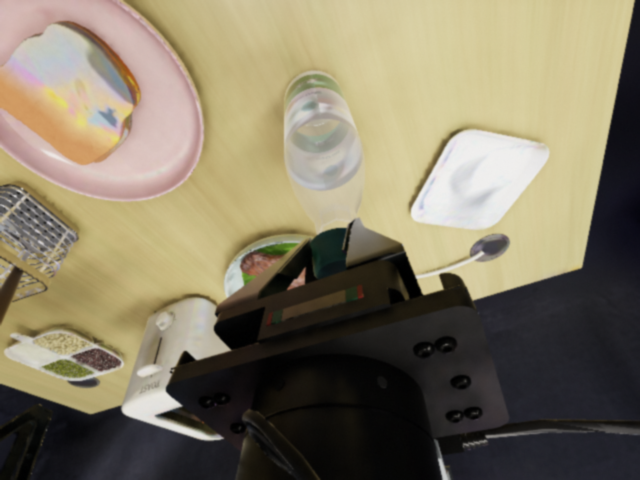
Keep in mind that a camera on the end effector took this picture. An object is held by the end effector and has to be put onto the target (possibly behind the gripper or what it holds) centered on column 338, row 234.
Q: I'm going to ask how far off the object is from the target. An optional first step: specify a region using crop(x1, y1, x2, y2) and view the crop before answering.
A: crop(290, 200, 390, 300)
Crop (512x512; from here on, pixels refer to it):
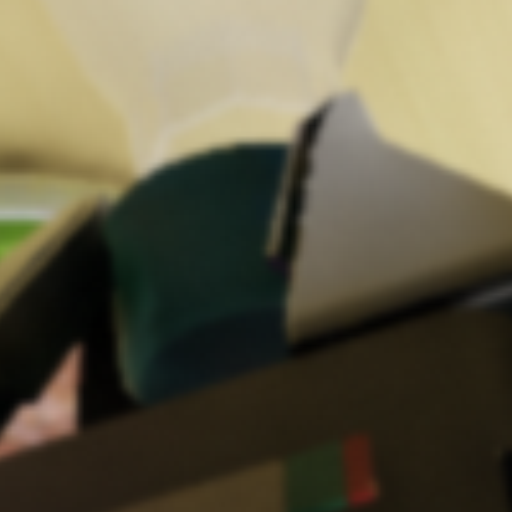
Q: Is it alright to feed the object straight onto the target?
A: Not yet. Swing the object's back end 11.1 deg to the near side, pivoting on its leading end. Shift the object 1.6 mm right. Then guide it straight on.
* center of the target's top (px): (247, 176)
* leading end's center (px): (242, 230)
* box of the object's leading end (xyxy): [100, 142, 383, 306]
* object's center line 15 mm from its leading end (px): (261, 345)
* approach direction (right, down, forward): [-0.08, -0.68, 0.72]
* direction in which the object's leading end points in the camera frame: [-0.10, -0.81, 0.58]
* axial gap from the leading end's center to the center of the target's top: 8.4 mm
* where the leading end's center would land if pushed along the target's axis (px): (233, 179)
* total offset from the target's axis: 1.6 mm
